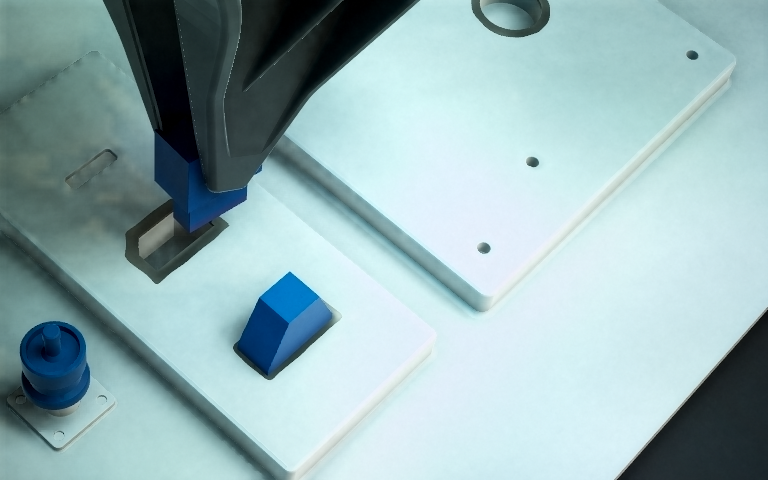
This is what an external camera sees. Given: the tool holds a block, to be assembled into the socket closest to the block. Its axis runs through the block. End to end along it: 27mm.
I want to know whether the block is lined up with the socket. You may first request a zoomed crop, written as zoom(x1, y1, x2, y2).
zoom(100, 150, 320, 370)
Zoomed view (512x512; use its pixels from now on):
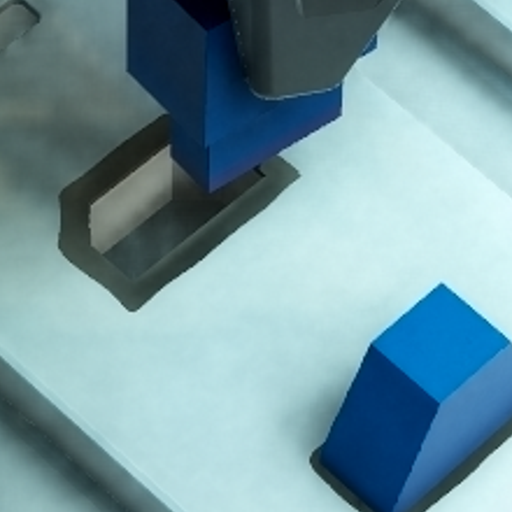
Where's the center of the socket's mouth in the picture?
(165, 198)
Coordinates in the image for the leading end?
(250, 130)
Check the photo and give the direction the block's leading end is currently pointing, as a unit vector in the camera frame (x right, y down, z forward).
[-0.11, 0.63, 0.77]
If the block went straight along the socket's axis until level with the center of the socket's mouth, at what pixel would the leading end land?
(247, 196)
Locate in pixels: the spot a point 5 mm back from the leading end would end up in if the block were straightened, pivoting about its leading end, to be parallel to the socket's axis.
(251, 100)
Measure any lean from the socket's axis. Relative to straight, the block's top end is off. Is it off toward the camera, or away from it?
away
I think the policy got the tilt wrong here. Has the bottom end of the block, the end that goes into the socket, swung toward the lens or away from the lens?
toward
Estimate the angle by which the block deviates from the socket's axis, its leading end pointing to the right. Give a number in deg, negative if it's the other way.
0.3
